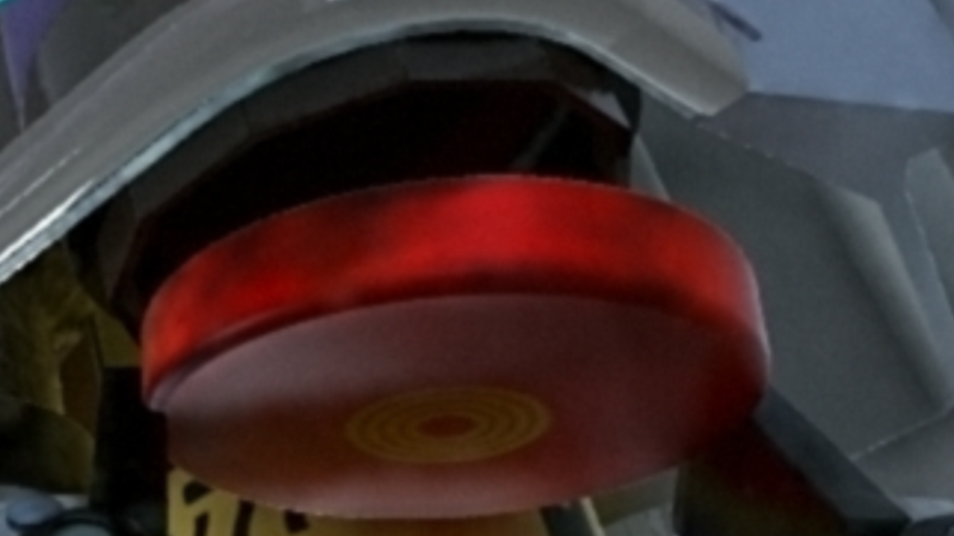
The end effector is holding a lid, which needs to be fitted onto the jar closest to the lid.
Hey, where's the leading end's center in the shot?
(437, 332)
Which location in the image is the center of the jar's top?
(373, 256)
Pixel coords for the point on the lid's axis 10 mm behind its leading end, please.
(445, 417)
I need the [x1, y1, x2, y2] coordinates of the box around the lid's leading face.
[141, 172, 752, 441]
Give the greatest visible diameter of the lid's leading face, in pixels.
614
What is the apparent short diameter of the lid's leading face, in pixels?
263
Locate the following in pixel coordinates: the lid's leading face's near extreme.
(388, 181)
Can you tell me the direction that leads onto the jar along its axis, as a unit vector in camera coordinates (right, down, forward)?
[-0.21, -0.84, 0.50]
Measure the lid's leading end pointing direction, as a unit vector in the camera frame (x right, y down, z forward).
[0.01, -0.88, 0.47]
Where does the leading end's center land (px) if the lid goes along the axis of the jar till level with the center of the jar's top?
(415, 273)
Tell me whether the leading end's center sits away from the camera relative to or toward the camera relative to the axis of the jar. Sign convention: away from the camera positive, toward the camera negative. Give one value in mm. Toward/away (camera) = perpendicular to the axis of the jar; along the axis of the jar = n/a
7
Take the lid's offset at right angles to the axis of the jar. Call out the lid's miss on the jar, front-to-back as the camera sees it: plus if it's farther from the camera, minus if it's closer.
+7 mm
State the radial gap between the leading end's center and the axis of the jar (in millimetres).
8
